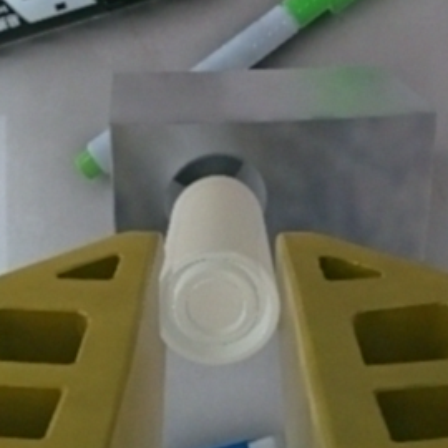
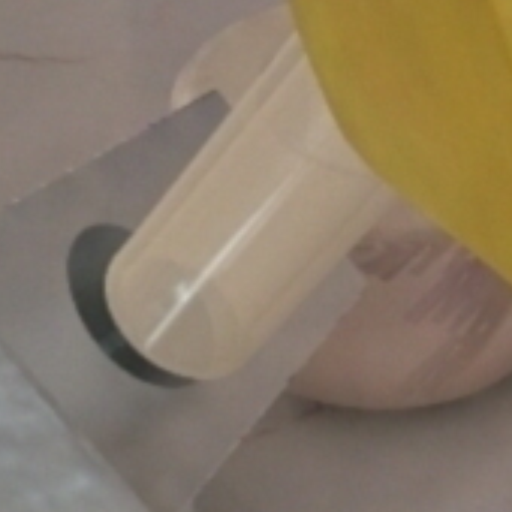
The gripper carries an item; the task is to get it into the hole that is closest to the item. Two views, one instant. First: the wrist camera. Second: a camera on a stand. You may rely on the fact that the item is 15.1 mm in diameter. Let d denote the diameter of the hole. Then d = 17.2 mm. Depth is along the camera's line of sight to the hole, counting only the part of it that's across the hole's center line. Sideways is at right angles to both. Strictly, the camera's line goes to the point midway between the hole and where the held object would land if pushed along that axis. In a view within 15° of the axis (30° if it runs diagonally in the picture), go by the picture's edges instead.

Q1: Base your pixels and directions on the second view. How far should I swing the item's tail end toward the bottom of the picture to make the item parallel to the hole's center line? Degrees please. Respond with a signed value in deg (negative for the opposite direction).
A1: 10

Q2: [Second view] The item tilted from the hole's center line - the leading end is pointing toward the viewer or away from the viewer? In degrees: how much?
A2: away, 7°

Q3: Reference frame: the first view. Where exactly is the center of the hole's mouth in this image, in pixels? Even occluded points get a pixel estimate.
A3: (216, 200)

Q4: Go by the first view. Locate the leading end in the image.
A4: (217, 220)

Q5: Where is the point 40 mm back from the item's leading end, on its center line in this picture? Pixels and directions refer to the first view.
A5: (215, 306)

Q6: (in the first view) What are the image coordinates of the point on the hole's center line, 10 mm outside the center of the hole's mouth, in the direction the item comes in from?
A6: (223, 226)

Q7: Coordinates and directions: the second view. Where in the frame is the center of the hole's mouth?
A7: (143, 305)

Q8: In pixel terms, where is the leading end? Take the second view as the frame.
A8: (180, 311)

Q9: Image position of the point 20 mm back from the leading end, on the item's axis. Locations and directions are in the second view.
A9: (300, 171)

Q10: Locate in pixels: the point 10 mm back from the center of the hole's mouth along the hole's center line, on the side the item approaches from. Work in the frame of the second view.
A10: (219, 250)

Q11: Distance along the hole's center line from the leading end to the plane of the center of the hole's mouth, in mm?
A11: 2.8 mm

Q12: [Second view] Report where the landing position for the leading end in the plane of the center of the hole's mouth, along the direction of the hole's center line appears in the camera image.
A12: (159, 326)

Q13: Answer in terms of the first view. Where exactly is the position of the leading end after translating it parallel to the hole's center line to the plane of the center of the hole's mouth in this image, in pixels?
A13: (215, 213)
